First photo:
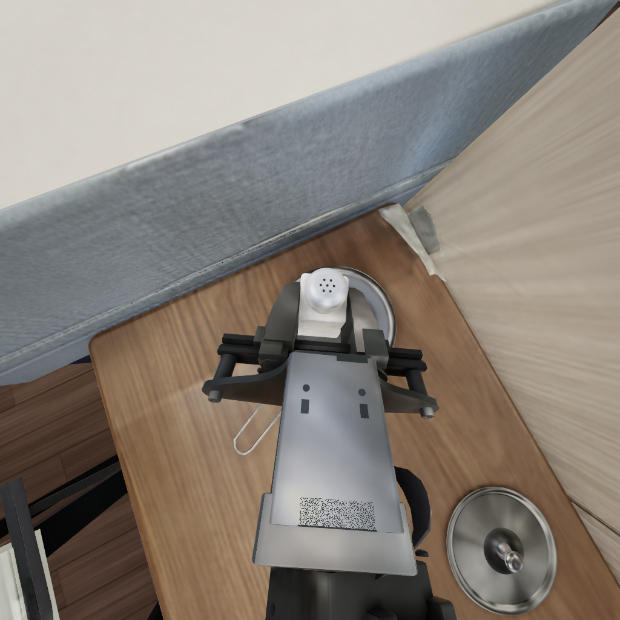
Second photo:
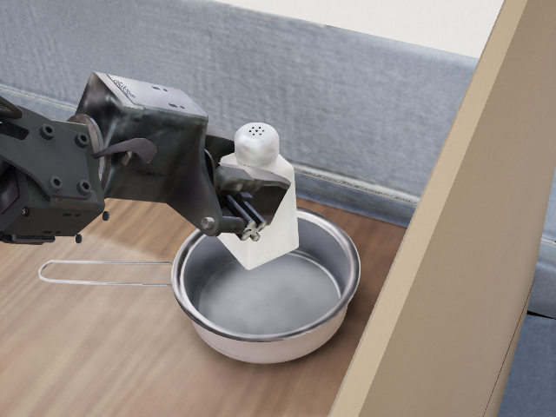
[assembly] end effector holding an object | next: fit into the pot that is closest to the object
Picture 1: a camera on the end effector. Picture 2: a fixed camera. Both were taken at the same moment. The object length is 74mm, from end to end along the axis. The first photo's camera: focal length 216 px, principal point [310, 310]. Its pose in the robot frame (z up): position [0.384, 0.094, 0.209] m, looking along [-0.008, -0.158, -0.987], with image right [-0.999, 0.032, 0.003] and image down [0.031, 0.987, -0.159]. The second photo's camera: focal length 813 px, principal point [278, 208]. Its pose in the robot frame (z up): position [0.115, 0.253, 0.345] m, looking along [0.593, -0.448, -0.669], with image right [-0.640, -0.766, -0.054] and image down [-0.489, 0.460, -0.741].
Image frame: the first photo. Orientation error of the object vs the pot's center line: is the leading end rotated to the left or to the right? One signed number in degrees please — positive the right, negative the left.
-1
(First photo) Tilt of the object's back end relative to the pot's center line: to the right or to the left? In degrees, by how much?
Right, 1 degree
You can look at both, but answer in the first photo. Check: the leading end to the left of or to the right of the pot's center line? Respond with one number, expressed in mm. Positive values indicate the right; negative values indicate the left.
-14.7
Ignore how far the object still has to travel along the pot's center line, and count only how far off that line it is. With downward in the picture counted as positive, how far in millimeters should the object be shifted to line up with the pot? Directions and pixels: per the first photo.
+5.8 mm
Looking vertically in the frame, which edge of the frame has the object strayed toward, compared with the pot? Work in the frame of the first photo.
The top edge
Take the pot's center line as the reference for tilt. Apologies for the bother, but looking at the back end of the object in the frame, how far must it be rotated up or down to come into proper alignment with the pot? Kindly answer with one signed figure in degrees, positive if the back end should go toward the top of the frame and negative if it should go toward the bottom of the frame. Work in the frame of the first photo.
-4°
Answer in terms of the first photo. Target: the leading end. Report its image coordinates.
[318, 315]
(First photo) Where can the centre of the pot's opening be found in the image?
[335, 323]
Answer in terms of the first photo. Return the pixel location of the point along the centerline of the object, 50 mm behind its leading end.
[323, 299]
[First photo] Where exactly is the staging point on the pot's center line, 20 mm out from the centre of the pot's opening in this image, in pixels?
[338, 320]
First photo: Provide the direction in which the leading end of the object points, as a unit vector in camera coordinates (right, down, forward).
[-0.02, 0.23, 0.97]
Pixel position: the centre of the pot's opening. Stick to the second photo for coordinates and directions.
[265, 266]
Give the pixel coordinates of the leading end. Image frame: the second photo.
[257, 242]
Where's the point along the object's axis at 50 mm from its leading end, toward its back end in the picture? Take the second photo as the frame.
[256, 169]
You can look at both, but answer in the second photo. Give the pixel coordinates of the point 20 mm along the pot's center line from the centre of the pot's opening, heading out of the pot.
[263, 239]
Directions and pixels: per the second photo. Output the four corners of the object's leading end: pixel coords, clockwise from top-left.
[214, 235], [266, 213], [300, 248], [247, 272]
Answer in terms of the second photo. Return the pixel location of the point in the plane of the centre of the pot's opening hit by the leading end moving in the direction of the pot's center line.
[257, 246]
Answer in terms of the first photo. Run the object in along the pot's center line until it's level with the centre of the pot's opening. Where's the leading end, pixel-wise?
[317, 316]
